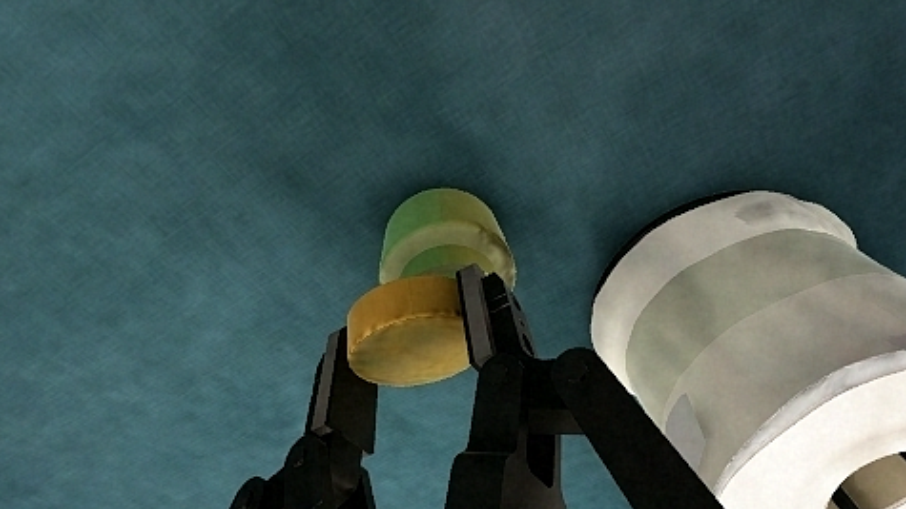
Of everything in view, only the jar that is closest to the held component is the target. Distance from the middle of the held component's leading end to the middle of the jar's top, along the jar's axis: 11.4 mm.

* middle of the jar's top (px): (451, 308)
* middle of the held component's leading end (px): (414, 315)
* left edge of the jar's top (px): (396, 313)
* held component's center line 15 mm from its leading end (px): (420, 355)
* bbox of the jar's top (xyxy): [397, 264, 505, 348]
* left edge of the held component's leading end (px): (347, 327)
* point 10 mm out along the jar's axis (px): (453, 327)
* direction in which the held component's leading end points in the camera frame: [-0.16, -0.68, 0.71]
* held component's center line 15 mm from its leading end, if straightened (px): (415, 347)
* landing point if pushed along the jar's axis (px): (414, 294)

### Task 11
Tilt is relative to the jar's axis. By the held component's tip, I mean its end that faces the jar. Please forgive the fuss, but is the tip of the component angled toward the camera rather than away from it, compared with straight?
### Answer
Yes

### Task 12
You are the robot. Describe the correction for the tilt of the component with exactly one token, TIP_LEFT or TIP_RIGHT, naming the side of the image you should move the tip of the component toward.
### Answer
TIP_RIGHT

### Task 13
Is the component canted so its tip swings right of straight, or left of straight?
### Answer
Left

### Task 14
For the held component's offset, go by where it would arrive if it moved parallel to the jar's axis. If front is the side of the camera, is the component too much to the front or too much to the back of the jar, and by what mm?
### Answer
Too much to the front, 8 mm.

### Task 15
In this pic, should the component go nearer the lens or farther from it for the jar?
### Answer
Farther
